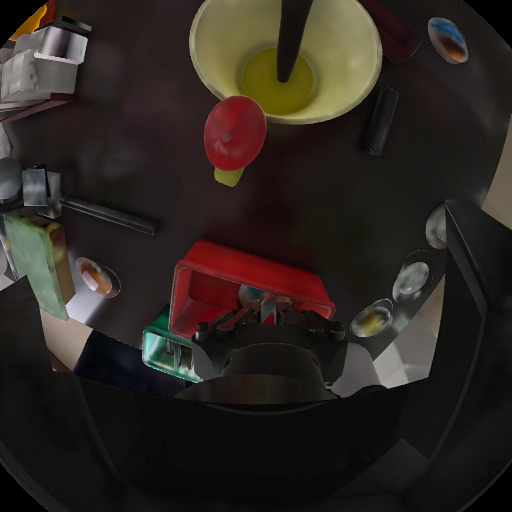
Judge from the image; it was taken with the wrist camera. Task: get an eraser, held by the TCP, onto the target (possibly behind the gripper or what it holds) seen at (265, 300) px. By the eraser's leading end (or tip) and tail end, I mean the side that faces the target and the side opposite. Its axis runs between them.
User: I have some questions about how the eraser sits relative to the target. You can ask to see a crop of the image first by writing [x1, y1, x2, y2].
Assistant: [220, 250, 320, 350]
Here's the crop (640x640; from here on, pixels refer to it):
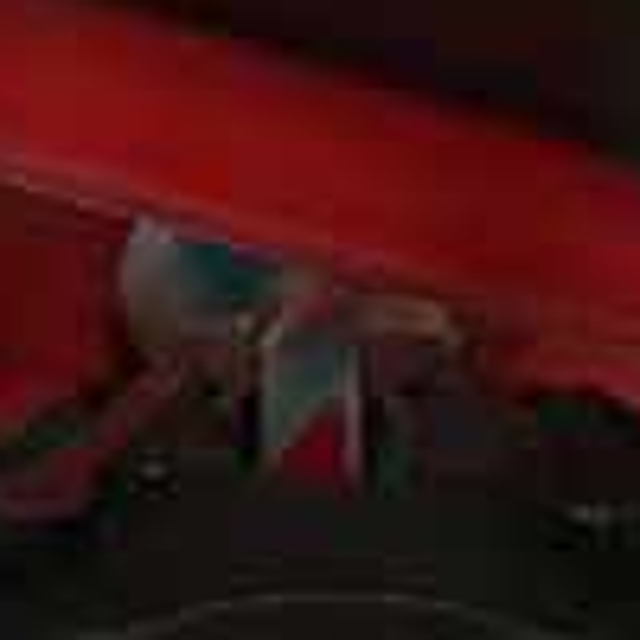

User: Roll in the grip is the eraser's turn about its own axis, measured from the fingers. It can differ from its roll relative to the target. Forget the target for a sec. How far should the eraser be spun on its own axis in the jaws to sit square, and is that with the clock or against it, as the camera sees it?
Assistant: 27 degrees against the clock

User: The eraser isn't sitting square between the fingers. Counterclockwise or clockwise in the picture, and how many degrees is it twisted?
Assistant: Clockwise, 27°

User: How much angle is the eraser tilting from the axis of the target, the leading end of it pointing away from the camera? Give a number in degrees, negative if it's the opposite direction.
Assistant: -1

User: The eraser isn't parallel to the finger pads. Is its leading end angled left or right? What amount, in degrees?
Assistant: Can't tell exactly from this view: probably between 16° left and 12° right. A closer look or another angle would help.

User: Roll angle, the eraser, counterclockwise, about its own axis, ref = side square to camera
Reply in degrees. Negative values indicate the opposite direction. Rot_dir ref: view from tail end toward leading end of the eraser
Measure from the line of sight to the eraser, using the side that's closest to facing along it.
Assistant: -27

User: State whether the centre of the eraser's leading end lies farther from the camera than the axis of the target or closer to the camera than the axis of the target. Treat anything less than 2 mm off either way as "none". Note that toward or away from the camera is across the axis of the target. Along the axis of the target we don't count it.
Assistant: none

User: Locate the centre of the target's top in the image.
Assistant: (292, 321)

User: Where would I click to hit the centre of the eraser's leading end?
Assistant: (291, 356)

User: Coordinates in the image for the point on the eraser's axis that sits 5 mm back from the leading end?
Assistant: (290, 377)

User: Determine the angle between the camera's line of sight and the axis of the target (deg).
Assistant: 41°

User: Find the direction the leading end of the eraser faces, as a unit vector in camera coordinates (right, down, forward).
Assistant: [0.05, -0.51, 0.86]

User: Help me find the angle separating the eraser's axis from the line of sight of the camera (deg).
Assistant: 43°

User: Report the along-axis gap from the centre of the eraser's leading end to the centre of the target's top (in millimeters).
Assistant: 9 mm

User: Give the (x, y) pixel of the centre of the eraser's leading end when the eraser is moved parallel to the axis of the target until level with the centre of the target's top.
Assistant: (291, 322)
